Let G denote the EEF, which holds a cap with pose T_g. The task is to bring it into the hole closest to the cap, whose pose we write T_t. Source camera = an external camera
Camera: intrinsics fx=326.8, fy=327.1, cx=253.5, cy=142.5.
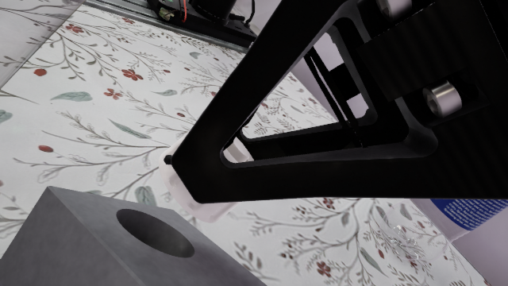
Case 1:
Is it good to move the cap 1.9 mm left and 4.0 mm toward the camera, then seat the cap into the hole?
Not yet. That move goes the wrong way. Swing the cap's tail end 18 degrees left and 19 degrees away from the camera, pivoting on its leading end. Shift the cap 1.9 mm left and 4.0 mm away from the camera. Then guide it straight in.

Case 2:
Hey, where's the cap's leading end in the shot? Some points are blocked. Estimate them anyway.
[191, 185]

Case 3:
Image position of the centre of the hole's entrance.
[157, 232]

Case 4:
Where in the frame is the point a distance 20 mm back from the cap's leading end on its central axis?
[237, 148]

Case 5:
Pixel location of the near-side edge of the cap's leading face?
[177, 202]

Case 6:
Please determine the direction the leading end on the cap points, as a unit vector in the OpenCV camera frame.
[-0.76, 0.62, 0.21]

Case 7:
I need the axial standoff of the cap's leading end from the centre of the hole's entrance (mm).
19.5 mm

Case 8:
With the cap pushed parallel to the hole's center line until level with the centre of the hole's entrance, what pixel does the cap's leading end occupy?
[160, 238]

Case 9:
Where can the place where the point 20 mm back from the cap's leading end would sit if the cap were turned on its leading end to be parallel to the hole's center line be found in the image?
[223, 133]

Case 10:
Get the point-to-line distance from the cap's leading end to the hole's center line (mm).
4.4 mm
